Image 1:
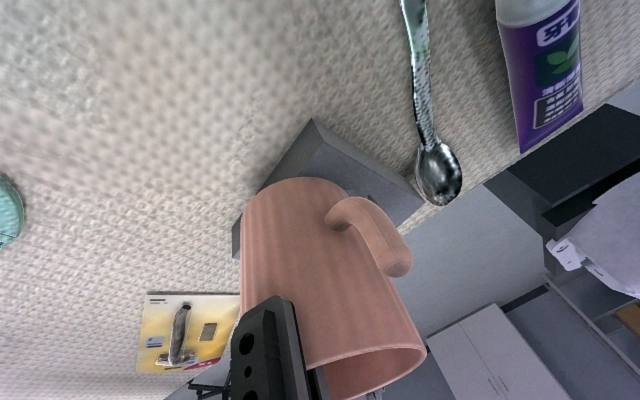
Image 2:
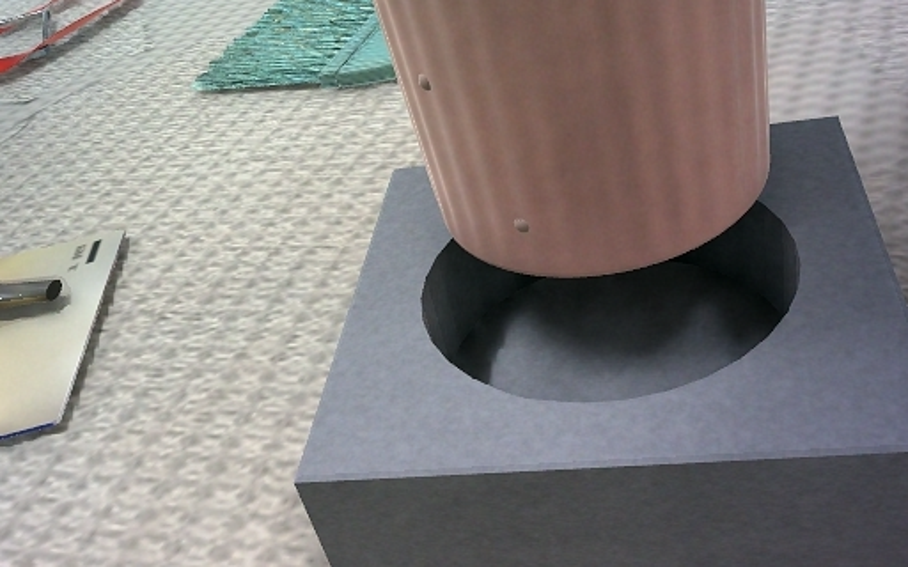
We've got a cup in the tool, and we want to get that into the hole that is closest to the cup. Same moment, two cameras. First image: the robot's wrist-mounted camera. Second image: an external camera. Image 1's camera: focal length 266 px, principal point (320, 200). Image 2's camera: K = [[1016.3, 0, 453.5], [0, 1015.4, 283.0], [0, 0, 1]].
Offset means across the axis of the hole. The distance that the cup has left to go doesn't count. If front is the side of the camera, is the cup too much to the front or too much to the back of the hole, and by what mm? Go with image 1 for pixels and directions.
Too much to the front, 24.9 mm.
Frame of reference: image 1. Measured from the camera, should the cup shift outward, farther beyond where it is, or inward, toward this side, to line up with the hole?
Outward
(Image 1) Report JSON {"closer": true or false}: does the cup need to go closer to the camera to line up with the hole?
{"closer": false}
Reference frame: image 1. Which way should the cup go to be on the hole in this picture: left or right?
right
